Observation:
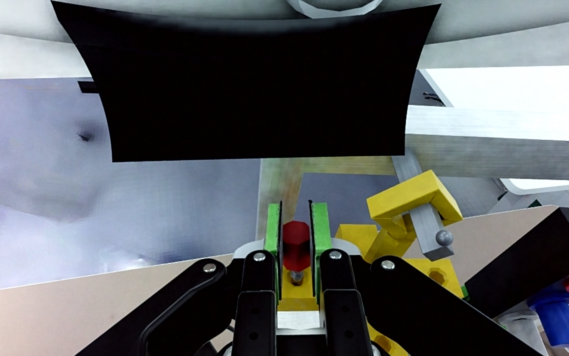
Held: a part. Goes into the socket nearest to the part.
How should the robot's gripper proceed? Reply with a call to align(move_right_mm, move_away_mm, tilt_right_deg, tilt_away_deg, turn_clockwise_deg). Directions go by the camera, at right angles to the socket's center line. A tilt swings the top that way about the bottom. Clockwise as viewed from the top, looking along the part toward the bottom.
align(-0.2, 2.1, 12, -10, 0)
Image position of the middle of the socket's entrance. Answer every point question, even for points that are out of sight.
[297, 277]
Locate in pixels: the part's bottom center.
[297, 279]
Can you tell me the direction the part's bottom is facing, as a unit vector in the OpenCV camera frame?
[0.05, 0.79, 0.61]
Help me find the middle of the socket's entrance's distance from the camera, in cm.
20.6 cm
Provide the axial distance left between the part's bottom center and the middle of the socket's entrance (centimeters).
0.20 cm
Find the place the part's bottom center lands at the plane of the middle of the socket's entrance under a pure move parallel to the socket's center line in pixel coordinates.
[296, 280]
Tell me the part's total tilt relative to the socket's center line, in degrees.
15°
